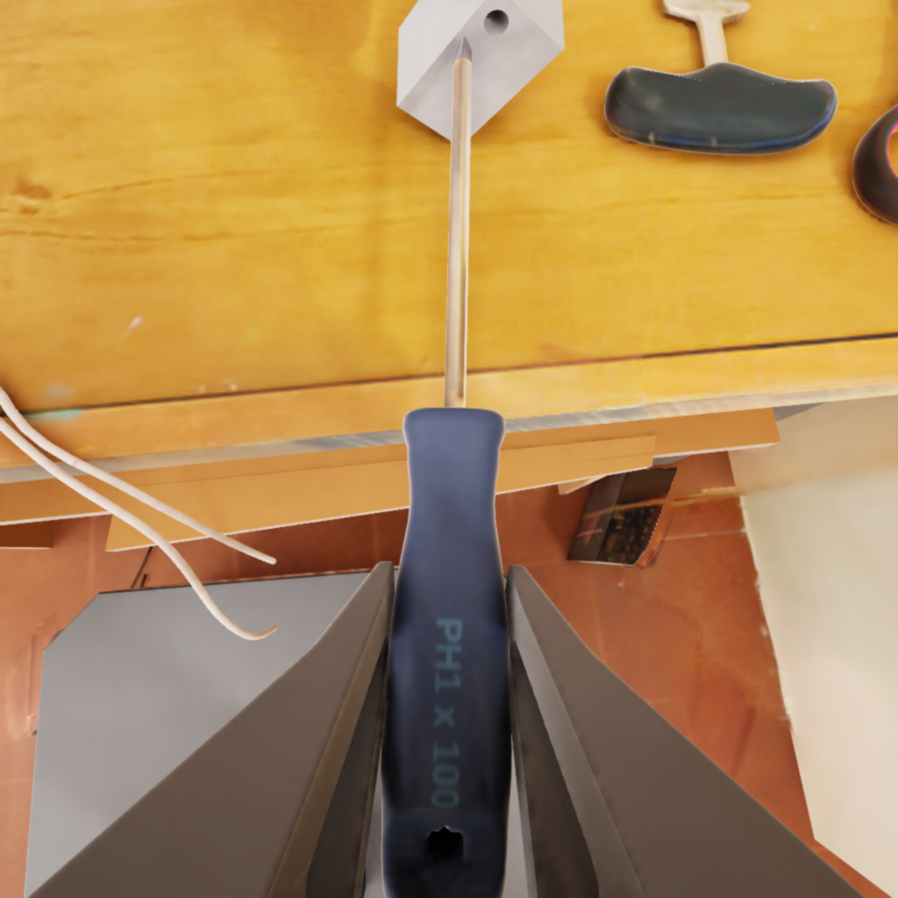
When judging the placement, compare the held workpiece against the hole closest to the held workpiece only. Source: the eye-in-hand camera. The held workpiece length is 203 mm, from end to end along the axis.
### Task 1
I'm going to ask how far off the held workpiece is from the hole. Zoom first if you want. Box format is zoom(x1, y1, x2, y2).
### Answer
zoom(390, 0, 530, 140)
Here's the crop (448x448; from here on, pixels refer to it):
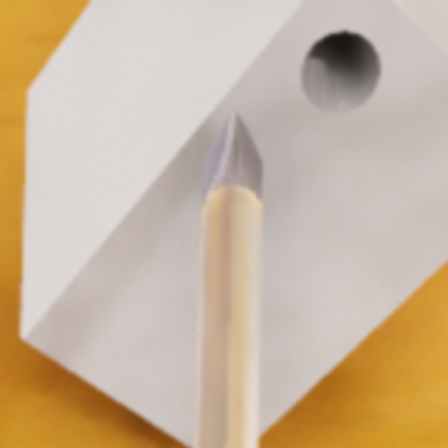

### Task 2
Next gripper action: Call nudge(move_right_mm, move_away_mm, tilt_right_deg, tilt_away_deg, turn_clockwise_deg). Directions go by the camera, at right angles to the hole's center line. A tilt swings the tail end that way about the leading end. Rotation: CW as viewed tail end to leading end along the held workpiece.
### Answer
nudge(8.9, -0.9, 1, 0, 0)
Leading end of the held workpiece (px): [234, 115]
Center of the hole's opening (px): [340, 73]
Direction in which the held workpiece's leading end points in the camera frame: [0.03, -0.98, 0.20]
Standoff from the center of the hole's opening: 2.4 mm
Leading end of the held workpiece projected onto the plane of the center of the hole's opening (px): [234, 92]
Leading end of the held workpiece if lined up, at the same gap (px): [341, 97]
